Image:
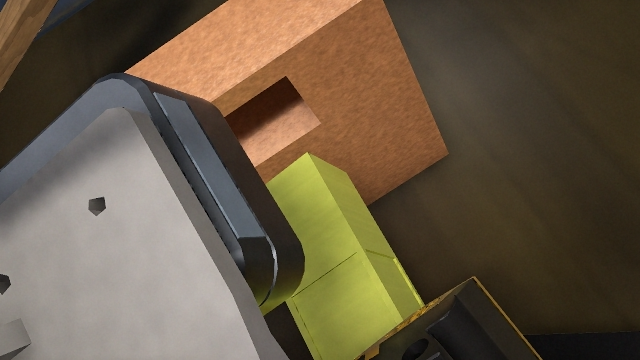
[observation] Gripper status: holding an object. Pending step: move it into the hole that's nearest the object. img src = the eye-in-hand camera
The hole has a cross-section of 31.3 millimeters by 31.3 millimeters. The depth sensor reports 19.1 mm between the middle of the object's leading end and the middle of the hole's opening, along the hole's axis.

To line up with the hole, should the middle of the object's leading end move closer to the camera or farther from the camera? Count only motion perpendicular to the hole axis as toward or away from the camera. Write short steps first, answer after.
Leading end at (294, 188), hole at (266, 126)
Gap along the axis ≈ 19.1 mm
Pushed straight in, it lands at (273, 149)
Its miss has a component of 23.5 px farther from the camera
Scale that way ≈ 1.77 px/mm
Offset = 23.5 / 1.77 = 13.3 mm
Answer: Closer
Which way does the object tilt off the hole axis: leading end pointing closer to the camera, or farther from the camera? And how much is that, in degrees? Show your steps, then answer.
If it were straight, the object would be seen about 57° from end-on
It's seen about 64° from end-on
Its tail end leans 64 - 57 = 7° farther from the camera, so its leading end points closer to the camera
Answer: Closer, 7°
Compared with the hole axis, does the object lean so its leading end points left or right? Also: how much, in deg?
0°
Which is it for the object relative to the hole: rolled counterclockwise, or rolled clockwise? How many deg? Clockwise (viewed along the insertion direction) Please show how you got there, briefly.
Across its leading end, its midline runs from (262, 212) to (327, 162)
Matched to the hole, that would run from (258, 210) to (330, 165)
So it's rolled about 11° counterclockwise
Answer: Counterclockwise, 11°
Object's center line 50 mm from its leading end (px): (363, 315)
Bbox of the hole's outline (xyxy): [206, 75, 321, 170]
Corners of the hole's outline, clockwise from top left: (206, 129), (286, 75), (321, 123), (249, 170)
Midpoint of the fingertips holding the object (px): (379, 354)
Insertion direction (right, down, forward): [-0.41, -0.73, 0.54]
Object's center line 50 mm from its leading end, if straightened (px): (359, 310)
